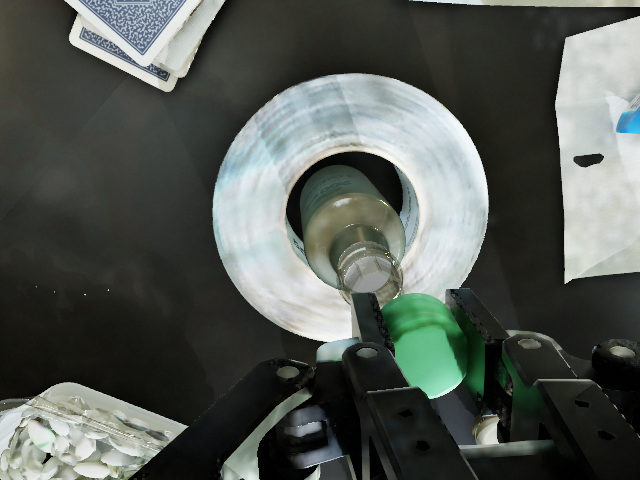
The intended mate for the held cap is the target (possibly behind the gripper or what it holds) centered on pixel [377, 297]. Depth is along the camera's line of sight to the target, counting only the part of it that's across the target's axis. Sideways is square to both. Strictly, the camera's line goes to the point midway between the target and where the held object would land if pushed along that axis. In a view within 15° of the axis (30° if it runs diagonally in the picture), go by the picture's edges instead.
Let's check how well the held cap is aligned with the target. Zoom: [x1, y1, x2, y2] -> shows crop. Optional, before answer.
[330, 210, 510, 390]
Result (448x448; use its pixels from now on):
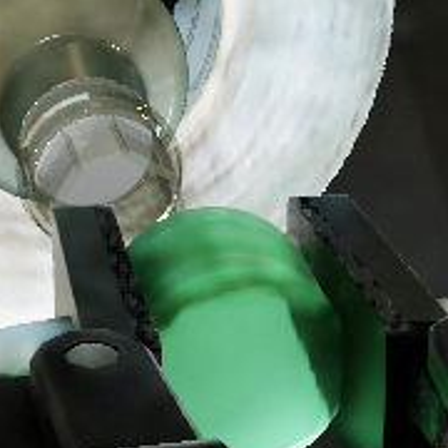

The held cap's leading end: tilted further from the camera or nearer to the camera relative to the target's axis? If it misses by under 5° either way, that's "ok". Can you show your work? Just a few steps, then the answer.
If it were straight, the held cap would be seen about 29° from end-on
It's seen about 31° from end-on
Its back end leans 31 - 29 = 2° further from the camera, so its leading end points nearer to the camera
Answer: ok

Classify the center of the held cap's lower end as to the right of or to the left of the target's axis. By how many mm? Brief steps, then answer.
Leading end at x=205, y=298, target at x=118, y=217
Gap along the axis ≈ 26.9 mm
Pushed straight on, it lands at x=164, y=215
Its miss has a component of 42.4 px to the right
Scale that way ≈ 7.07 px/mm
Offset = 42.4 / 7.07 = 6.0 mm
Answer: 6.0 mm right
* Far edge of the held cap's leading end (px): x=242, y=378
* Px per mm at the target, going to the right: 7.1
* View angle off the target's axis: 24°
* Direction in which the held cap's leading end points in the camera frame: [-0.05, -0.33, 0.94]
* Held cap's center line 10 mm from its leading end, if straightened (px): x=225, y=336
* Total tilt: 3°
